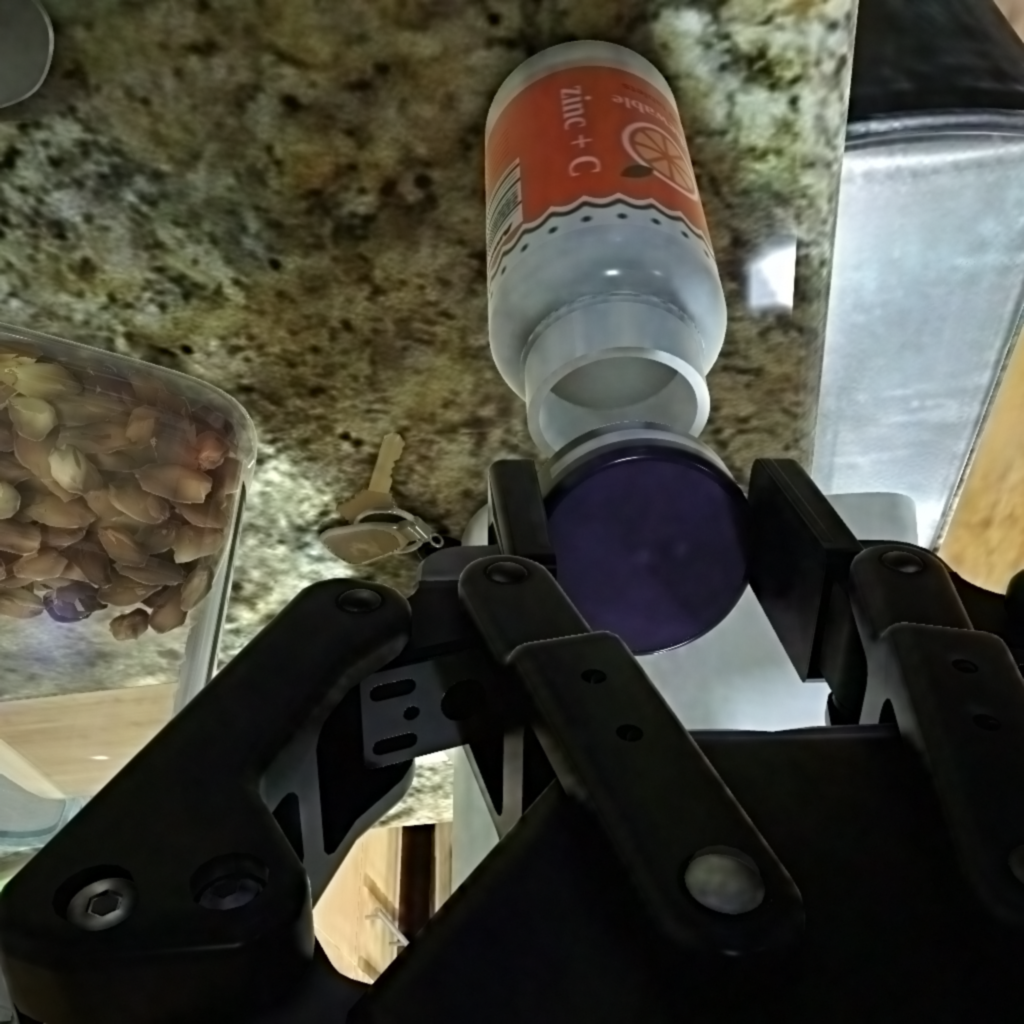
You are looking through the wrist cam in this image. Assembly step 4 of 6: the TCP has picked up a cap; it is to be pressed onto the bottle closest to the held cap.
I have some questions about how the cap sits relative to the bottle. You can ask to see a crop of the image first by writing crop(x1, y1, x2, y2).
crop(470, 280, 850, 660)
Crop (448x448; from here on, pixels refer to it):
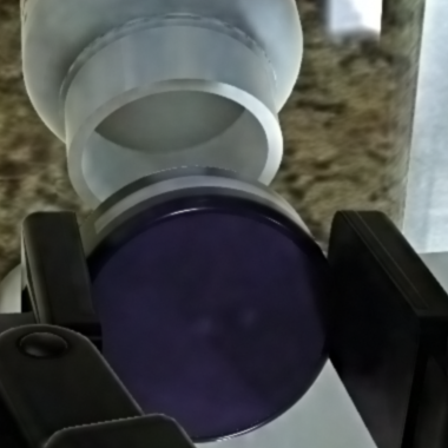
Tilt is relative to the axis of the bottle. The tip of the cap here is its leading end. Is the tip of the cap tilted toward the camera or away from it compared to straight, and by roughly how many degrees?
Away from the camera, 26.9°
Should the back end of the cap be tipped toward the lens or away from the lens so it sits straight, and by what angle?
Away from the lens, 26.9°
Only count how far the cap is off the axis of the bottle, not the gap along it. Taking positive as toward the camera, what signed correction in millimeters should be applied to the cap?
+1.9 mm
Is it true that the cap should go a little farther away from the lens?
No
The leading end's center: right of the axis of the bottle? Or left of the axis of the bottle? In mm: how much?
Left, 0.4 mm
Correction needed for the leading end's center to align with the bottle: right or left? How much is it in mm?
Right, 0.4 mm
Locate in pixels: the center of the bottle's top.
[174, 159]
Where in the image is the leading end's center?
[188, 287]
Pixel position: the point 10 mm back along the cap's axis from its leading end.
[198, 315]
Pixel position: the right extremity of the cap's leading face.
[316, 265]
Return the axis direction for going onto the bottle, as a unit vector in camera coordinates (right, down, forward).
[-0.03, -0.78, 0.63]
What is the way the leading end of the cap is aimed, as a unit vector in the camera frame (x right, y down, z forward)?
[-0.04, -0.40, 0.92]
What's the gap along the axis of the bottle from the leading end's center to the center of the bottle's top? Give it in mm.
25.5 mm
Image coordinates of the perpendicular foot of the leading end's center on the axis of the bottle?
[190, 279]
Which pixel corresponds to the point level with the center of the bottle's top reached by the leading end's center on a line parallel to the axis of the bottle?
[173, 168]
